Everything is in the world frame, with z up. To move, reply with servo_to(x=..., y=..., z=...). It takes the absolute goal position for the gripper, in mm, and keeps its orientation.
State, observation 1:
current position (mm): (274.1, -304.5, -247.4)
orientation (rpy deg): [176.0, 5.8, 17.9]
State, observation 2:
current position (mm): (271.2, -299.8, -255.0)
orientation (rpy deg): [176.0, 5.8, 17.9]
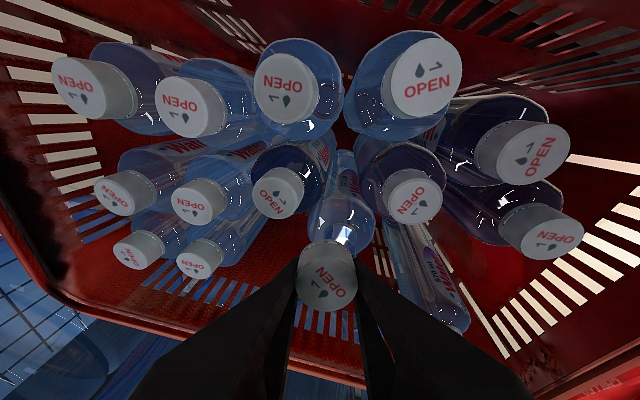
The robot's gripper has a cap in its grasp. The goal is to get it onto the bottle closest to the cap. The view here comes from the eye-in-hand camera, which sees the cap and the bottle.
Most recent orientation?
[176.0, 5.8, 17.9]

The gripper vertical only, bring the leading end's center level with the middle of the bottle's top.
servo_to(x=271.2, y=-299.8, z=-281.9)

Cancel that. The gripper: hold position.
servo_to(x=271.2, y=-299.8, z=-255.0)
